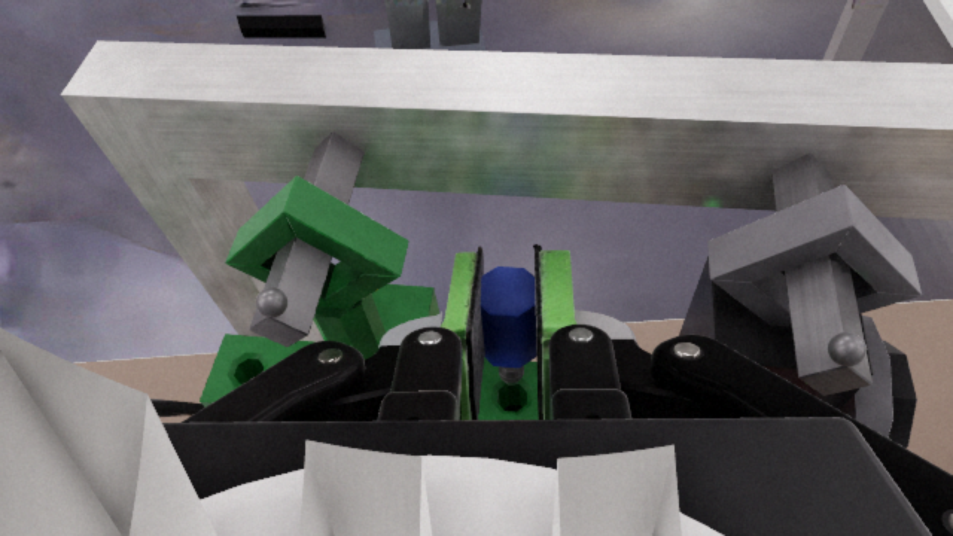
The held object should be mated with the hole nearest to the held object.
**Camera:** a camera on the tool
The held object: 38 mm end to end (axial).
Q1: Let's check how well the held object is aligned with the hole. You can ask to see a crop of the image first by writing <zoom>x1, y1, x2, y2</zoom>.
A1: <zoom>420, 290, 600, 470</zoom>
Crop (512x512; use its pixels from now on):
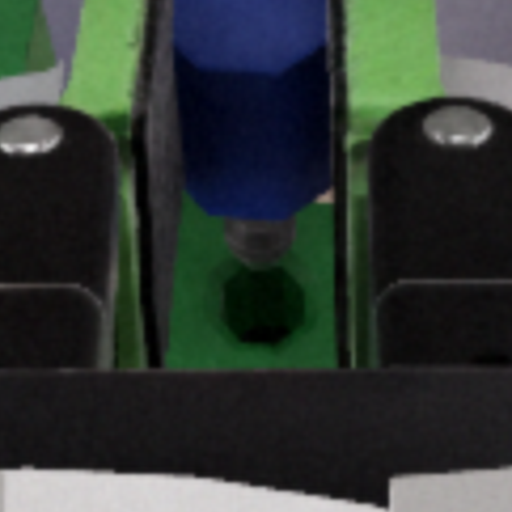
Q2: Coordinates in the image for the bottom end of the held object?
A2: (260, 256)
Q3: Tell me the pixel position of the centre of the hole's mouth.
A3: (261, 298)
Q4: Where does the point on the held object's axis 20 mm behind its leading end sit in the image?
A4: (255, 130)
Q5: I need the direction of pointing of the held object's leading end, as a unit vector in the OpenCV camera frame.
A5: [0.06, 0.68, 0.73]
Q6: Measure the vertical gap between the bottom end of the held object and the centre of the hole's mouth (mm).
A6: 16.4 mm
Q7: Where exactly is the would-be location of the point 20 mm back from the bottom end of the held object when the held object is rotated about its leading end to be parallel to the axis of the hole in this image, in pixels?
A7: (253, 159)
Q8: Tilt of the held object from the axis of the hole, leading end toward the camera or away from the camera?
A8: Toward
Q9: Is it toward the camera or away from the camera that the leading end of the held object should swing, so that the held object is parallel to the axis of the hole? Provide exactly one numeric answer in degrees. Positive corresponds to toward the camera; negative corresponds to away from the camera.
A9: -8.9
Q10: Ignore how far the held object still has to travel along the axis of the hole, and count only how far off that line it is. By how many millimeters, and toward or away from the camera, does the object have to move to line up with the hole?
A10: 2.8 mm away from the camera.
